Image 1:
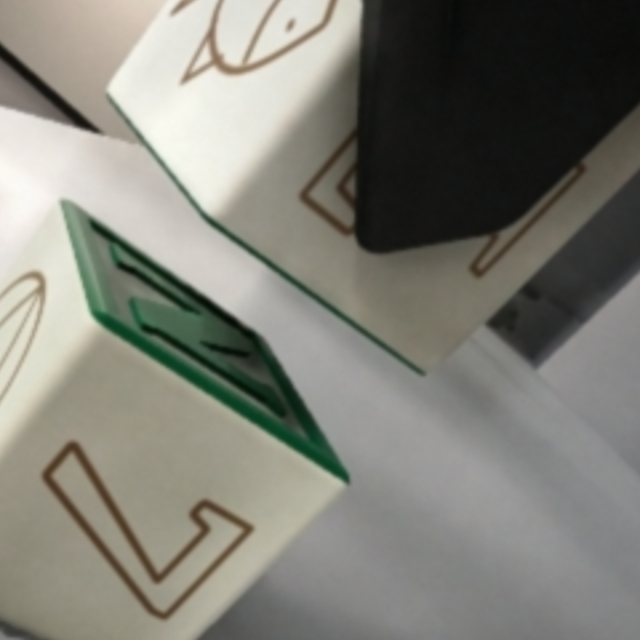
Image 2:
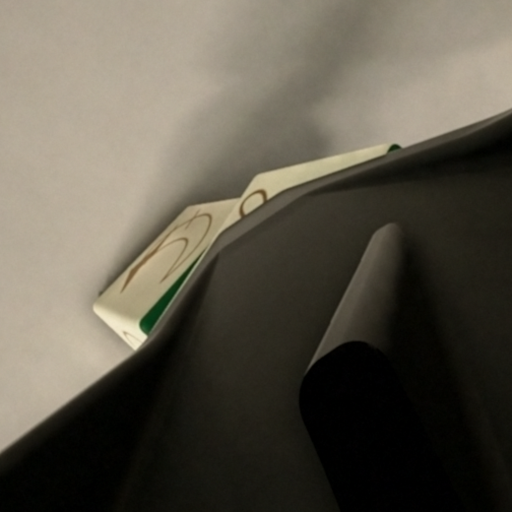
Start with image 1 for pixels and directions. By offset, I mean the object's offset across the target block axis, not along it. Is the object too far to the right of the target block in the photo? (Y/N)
N
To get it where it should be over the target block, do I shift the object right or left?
right
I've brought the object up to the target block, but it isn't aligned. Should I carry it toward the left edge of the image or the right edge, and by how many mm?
The right edge, 1.5 mm
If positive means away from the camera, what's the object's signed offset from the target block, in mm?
+3.0 mm
